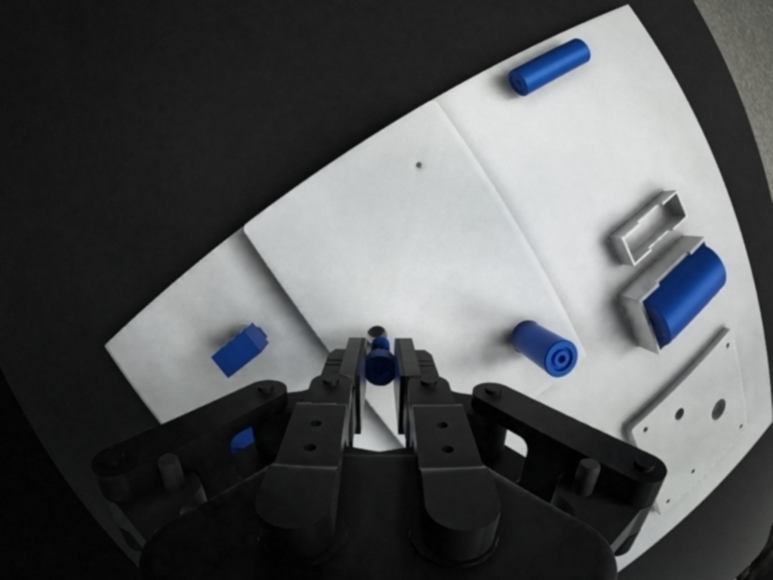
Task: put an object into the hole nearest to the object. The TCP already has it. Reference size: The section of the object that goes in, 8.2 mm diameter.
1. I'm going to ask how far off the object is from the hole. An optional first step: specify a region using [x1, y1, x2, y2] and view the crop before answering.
[330, 290, 430, 390]
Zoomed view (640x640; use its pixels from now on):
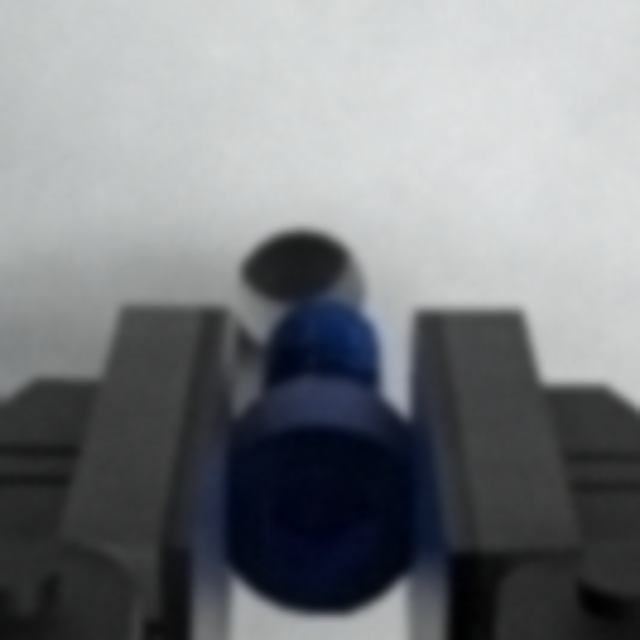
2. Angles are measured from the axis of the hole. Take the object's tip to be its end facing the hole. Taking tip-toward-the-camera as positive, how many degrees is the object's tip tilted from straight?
4 degrees
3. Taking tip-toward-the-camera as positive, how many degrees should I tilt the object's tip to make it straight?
-4 degrees
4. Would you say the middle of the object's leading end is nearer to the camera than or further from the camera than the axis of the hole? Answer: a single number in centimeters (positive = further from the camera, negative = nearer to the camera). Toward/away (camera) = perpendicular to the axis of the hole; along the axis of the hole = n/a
0.38
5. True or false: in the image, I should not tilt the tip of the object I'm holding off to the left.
False
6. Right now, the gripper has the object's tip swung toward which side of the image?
Right
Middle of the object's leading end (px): [323, 354]
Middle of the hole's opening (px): [299, 293]
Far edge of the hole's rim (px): [311, 353]
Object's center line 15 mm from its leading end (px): [321, 436]
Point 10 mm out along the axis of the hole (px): [306, 331]
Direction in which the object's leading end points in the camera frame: [-0.01, -0.22, 0.98]
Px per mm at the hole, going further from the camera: 13.7
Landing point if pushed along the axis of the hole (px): [320, 341]
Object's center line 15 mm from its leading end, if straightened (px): [336, 418]
